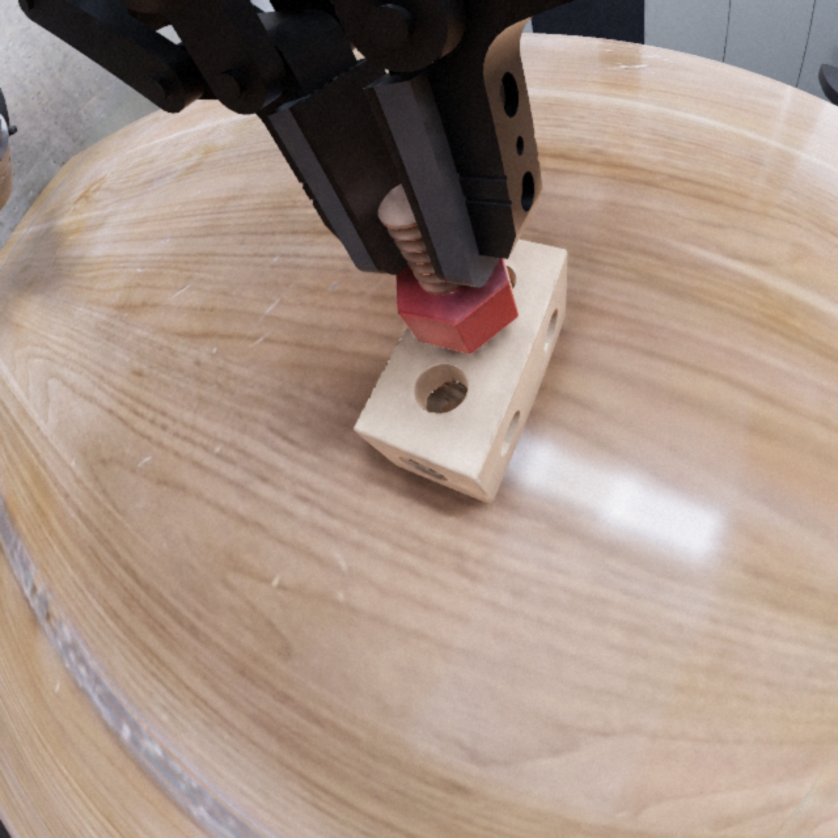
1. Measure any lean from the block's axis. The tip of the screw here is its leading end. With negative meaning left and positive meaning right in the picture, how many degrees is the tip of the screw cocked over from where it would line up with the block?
6°

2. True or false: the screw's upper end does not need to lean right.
false

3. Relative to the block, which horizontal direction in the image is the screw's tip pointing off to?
Right

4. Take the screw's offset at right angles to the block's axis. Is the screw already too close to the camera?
No

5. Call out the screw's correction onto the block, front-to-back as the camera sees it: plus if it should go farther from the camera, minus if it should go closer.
-4 mm

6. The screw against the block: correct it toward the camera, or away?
toward the camera

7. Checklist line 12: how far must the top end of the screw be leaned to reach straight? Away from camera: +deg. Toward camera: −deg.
-2°

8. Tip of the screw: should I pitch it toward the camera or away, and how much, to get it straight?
Away, 2°
